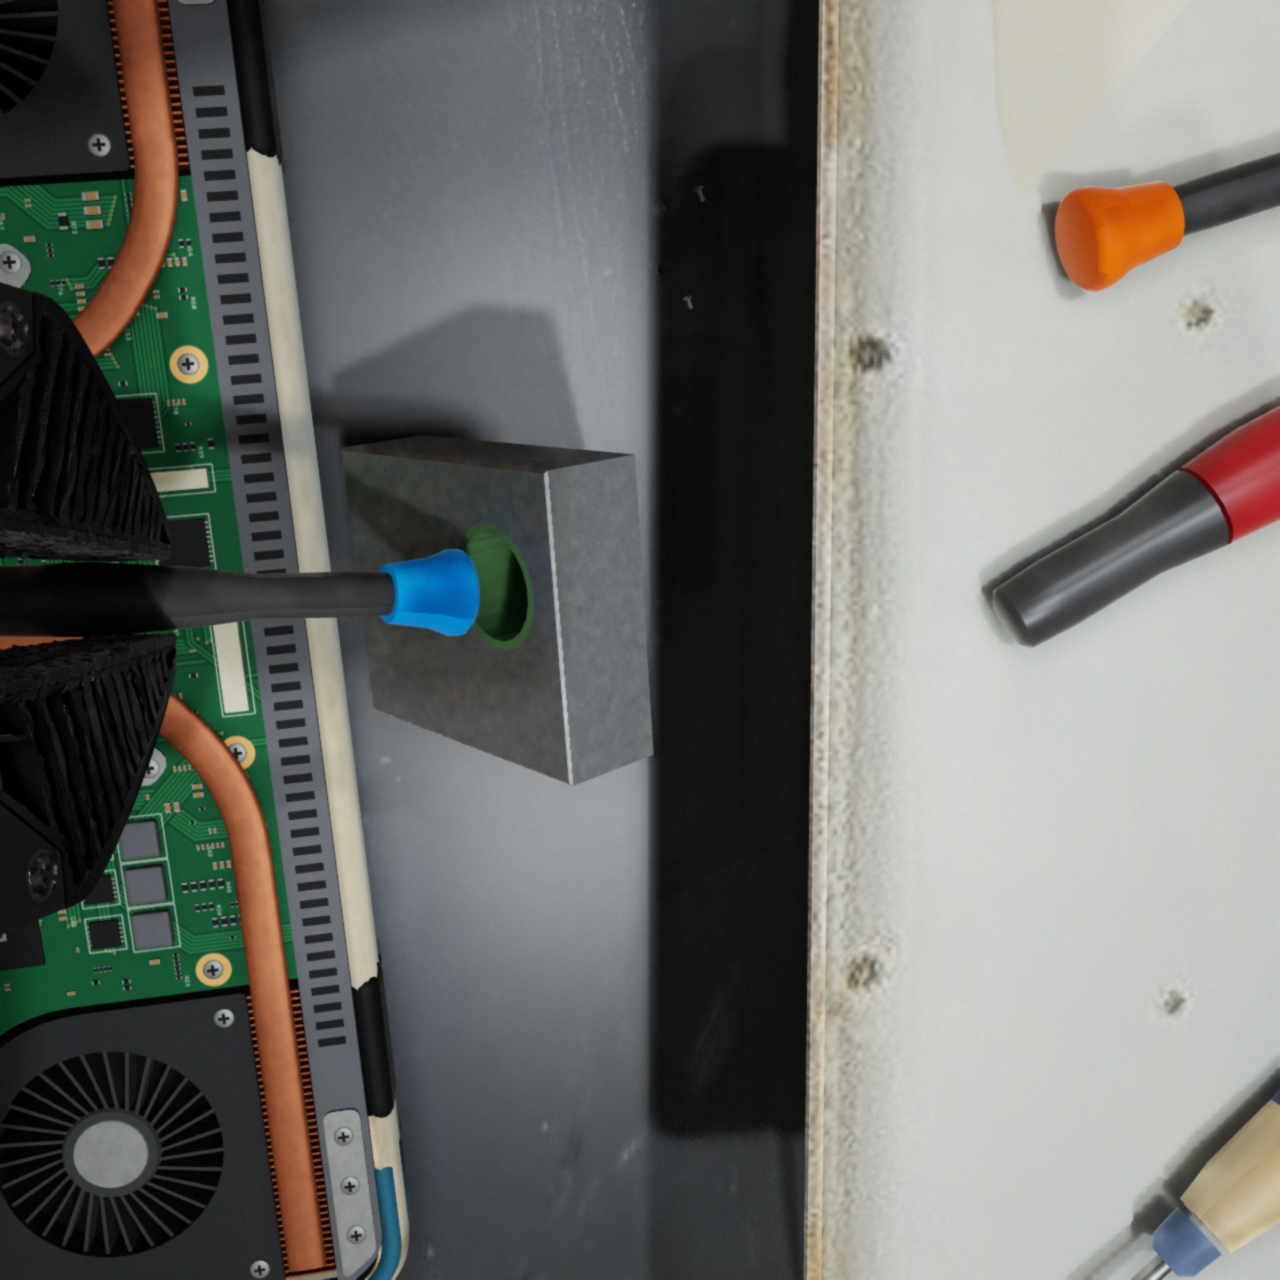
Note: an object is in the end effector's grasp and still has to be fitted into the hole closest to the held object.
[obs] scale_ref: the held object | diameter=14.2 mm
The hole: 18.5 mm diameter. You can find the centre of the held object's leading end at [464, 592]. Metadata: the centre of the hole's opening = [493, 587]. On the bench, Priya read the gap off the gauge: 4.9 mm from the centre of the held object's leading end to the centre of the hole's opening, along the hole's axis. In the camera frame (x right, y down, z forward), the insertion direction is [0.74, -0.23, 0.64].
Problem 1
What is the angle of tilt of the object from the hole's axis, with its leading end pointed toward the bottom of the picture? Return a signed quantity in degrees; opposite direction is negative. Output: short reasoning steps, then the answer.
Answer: Leading end at [464, 592]
50 mm back along its center line: [149, 598]
If it were straight, that would be at [174, 664]
The difference has a component of 71.2 px toward the top of the picture
At about 6.98 px/mm, that's 71.2 / 6.98 = 10.2 mm
Its tail end leans asin(10.2 / 50) = 12° that way, so its leading end points toward the bottom of the picture
Answer: 12
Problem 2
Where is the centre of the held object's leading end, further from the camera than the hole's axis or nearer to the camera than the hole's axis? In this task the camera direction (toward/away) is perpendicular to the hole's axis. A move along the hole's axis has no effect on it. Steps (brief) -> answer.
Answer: Leading end at [464, 592], hole at [493, 587]
Gap along the axis ≈ 4.9 mm
Pushed straight in, it lands at [487, 586]
Its miss has a component of 5.2 px further from the camera
Scale that way ≈ 3.33 px/mm
Offset = 5.2 / 3.33 = 1.6 mm
Answer: further
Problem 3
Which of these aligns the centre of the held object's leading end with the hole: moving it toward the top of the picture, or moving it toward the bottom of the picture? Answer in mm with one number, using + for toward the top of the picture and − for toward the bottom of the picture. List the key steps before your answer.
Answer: Leading end at [464, 592], hole at [493, 587]
Gap along the axis ≈ 4.9 mm
Pushed straight in, it lands at [487, 586]
Its miss has a component of 2.3 px toward the top of the picture
Scale that way ≈ 5.96 px/mm
Offset = 2.3 / 5.96 = 0.4 mm
Answer: -0.4
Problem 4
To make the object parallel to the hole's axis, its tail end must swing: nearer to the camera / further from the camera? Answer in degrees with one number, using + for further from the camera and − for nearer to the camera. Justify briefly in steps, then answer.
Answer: If it were straight, the object would be seen about 57° from end-on
It's seen about 65° from end-on
Its tail end leans 65 - 57 = 8° further from the camera, so its leading end points nearer to the camera
Answer: -8
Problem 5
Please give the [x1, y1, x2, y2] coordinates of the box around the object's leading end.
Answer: [446, 548, 482, 635]
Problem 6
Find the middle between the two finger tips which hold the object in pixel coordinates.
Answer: [144, 597]
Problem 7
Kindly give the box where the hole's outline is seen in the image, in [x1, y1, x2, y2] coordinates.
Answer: [461, 532, 527, 641]
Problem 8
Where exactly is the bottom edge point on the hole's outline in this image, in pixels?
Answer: [507, 641]
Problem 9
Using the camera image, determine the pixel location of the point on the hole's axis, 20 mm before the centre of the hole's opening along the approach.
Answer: [391, 612]
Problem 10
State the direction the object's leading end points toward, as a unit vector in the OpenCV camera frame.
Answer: [0.85, -0.04, 0.53]
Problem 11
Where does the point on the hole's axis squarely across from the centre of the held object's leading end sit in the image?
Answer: [469, 593]
